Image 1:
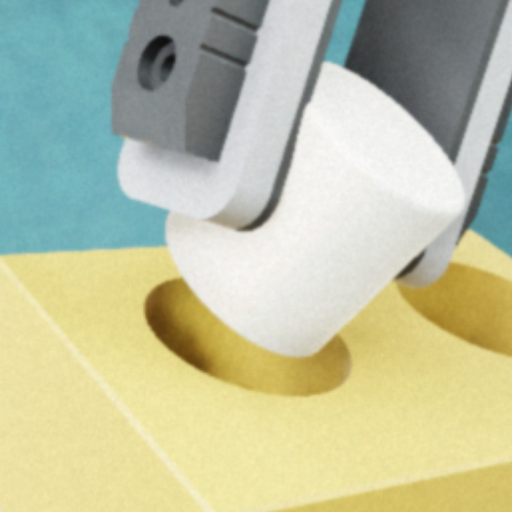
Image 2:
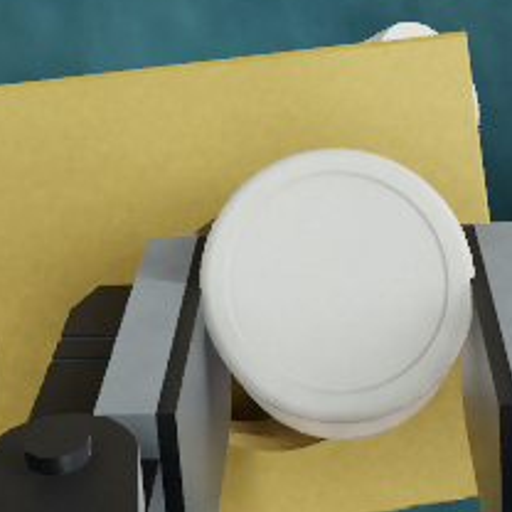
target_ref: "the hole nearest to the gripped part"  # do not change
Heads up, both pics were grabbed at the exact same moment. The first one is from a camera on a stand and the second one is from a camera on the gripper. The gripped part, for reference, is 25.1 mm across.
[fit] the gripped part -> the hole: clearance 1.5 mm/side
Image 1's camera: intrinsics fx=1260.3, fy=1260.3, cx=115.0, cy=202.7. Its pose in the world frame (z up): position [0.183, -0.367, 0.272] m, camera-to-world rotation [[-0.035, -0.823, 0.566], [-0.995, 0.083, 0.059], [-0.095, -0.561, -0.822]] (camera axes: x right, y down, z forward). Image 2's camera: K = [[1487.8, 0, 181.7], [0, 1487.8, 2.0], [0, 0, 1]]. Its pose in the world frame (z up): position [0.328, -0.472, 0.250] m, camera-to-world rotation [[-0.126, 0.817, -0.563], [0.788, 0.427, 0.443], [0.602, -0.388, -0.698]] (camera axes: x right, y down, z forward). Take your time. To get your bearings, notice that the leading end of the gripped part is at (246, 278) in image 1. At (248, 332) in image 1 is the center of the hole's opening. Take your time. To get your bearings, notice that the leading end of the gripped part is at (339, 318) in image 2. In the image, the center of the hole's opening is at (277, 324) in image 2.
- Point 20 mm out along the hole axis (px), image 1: (294, 197)
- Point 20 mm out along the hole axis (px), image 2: (321, 355)
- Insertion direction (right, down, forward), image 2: [-0.16, 0.06, 0.99]
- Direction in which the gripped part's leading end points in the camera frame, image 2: [0.11, 0.33, 0.94]
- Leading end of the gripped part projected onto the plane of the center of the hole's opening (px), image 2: (317, 305)
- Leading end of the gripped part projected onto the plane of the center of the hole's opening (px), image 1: (225, 341)
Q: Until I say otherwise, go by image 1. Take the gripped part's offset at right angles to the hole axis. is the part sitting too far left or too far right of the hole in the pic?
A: too far left
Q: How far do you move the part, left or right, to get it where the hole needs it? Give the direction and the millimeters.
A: 2 mm right
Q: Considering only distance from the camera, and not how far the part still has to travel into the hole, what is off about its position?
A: It is too close to the camera
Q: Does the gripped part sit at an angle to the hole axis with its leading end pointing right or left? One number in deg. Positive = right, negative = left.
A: -22
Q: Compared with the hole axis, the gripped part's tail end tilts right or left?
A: Right
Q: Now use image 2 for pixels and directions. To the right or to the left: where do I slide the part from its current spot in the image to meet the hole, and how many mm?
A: To the left, 5 mm
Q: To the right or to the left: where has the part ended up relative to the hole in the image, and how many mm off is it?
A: To the right, 5 mm
